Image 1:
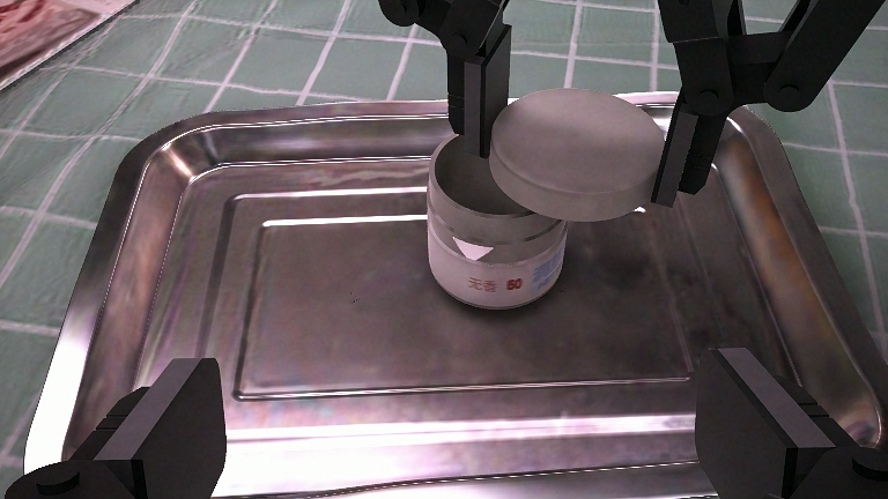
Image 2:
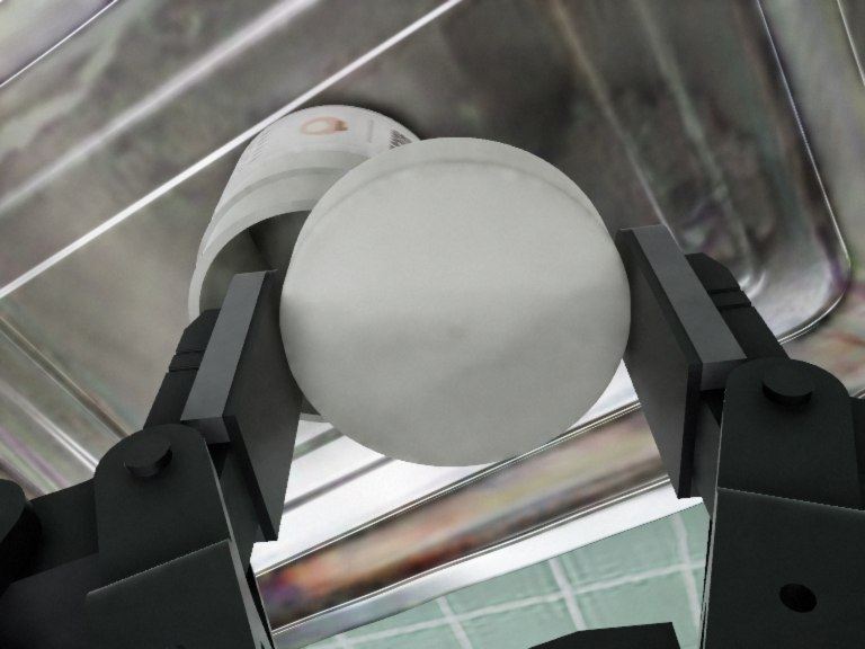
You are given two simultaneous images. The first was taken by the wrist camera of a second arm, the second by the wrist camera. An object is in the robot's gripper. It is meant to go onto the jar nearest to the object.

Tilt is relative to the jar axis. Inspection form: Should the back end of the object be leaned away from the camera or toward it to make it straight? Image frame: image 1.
The back end should be leaned 3° toward the camera.
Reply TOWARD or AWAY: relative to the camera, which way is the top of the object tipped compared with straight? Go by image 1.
AWAY
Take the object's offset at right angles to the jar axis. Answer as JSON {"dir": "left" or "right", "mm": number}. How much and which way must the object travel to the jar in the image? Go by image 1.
{"dir": "left", "mm": 23}
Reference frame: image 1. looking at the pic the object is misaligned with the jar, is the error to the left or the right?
to the right
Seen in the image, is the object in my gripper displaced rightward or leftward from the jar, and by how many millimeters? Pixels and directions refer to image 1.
Rightward, 23 mm
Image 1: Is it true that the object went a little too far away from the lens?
No
